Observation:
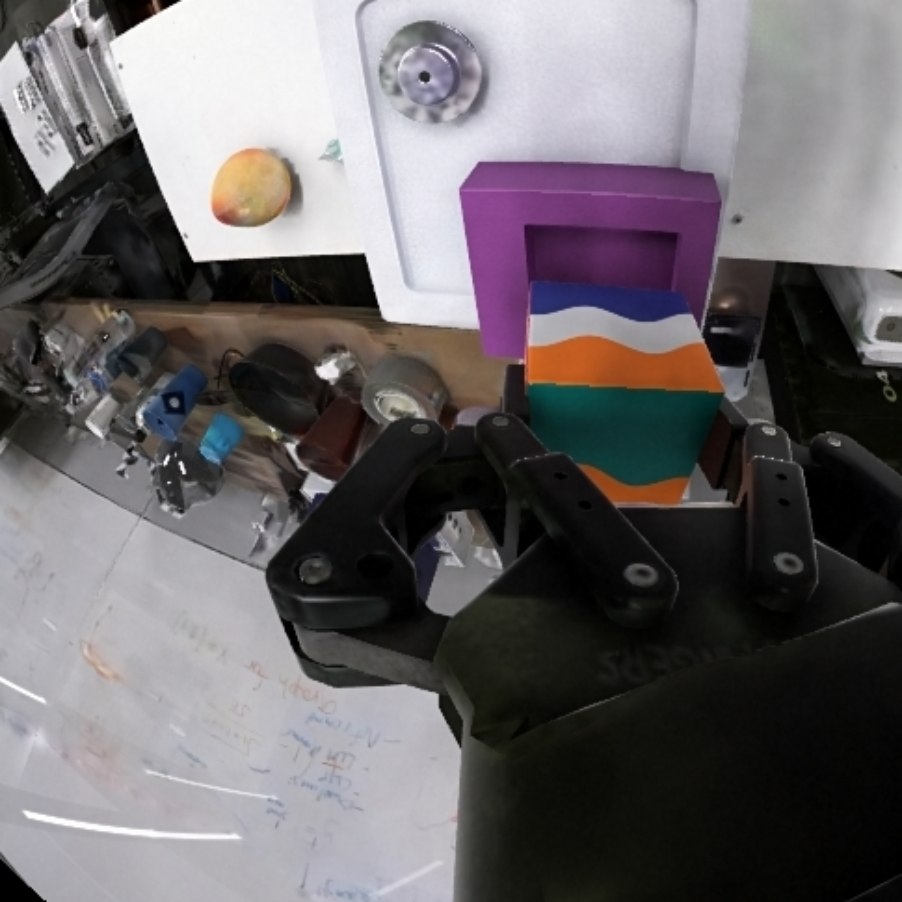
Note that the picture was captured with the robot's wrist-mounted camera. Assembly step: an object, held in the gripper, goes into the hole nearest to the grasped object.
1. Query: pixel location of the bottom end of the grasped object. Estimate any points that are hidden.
(598, 348)

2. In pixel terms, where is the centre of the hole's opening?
(601, 292)

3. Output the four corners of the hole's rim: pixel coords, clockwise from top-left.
(523, 223), (682, 232), (666, 352), (532, 342)

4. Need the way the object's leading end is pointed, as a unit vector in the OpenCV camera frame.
[0.03, -0.58, 0.82]

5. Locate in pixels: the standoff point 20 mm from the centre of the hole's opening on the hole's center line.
(597, 322)

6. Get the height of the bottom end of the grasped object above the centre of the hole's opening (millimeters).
27.4 mm

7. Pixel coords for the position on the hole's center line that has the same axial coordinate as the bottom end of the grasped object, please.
(595, 334)

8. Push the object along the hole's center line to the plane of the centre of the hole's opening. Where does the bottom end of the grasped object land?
(603, 305)

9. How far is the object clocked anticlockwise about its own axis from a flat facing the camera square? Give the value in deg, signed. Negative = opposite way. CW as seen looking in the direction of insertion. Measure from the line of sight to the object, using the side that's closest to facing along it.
-15

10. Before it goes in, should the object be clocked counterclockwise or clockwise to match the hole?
counterclockwise

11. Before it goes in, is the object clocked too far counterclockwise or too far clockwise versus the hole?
clockwise

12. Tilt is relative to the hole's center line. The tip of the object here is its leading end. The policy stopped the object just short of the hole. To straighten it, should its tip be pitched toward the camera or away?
Its tip should be pitched toward the camera.

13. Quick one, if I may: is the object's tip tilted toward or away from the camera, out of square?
Away

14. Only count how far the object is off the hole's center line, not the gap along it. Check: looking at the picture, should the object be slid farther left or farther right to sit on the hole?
Farther left

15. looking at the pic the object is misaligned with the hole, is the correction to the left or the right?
to the left

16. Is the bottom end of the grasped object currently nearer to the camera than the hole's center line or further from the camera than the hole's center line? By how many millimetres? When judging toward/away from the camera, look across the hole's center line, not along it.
further, 6.8 mm

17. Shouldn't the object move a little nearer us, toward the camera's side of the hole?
Yes

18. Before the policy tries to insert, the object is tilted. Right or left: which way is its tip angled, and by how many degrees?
Left, 9 degrees

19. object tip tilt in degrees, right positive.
-9
